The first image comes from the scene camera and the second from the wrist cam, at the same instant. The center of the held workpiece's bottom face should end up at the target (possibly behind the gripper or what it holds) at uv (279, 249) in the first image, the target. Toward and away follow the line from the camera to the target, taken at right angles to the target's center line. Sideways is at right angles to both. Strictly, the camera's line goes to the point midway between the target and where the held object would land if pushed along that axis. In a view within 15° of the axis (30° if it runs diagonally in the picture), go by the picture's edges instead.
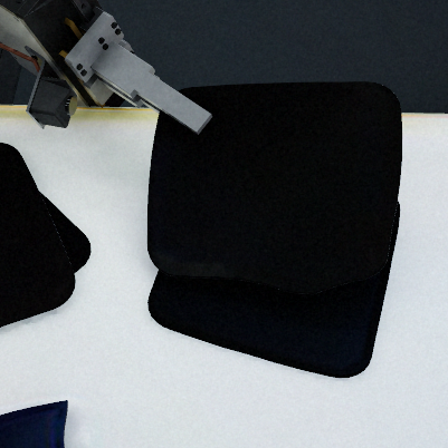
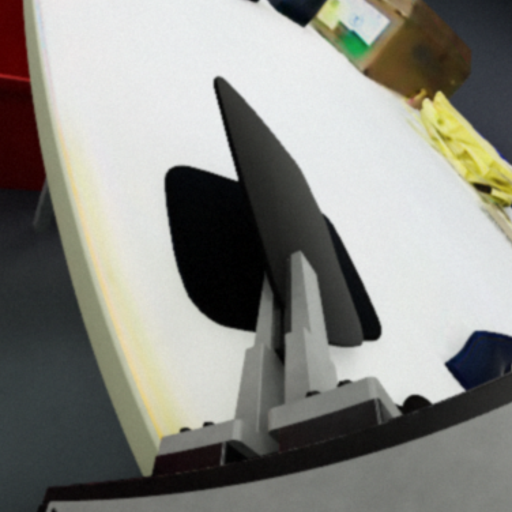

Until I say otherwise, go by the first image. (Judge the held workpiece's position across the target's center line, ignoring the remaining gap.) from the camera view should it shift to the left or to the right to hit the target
to the right

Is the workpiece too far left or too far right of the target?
left

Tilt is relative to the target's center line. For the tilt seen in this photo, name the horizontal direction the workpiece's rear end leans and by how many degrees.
Left, 10°

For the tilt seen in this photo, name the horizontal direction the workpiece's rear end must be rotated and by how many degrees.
Right, 10°

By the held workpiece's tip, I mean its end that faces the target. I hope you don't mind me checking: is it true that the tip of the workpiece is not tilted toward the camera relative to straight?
Yes

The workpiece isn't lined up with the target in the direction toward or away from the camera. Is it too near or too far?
Too far
